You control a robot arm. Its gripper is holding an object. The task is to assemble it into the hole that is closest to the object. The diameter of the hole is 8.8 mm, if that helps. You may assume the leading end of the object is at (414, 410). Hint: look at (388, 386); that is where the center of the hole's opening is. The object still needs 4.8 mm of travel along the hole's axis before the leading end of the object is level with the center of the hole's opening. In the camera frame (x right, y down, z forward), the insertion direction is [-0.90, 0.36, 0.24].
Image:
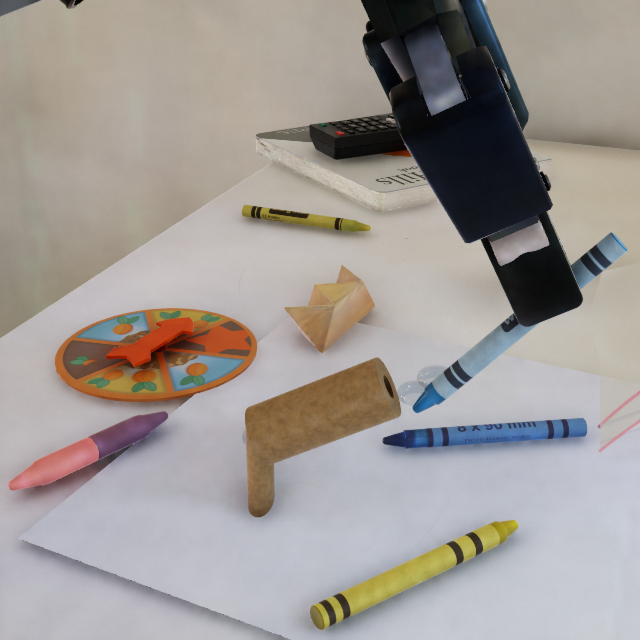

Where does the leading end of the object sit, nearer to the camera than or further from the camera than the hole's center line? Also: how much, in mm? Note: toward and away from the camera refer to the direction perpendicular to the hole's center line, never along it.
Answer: further, 3 mm
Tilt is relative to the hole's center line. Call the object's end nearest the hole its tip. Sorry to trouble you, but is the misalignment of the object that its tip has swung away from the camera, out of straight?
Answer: Yes
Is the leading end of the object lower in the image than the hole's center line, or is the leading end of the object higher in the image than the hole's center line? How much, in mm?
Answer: lower, 11 mm
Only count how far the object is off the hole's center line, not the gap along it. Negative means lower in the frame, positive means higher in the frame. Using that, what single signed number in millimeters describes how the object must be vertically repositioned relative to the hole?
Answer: +11 mm
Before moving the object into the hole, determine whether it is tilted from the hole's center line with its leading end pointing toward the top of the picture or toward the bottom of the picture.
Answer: down
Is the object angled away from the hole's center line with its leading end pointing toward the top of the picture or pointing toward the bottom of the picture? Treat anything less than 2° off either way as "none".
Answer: down
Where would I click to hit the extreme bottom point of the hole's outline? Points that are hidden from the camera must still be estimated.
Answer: (392, 398)
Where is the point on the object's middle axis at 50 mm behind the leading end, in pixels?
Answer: (521, 321)
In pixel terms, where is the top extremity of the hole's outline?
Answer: (384, 375)
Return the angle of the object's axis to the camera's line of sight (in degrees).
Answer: 69°
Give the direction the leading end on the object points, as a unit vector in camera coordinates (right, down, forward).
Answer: [-0.69, 0.63, 0.36]
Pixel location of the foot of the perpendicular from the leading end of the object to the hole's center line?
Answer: (401, 382)
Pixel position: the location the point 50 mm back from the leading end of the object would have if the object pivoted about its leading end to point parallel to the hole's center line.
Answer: (549, 360)
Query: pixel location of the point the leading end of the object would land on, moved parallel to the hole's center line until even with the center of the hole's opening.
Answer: (401, 415)
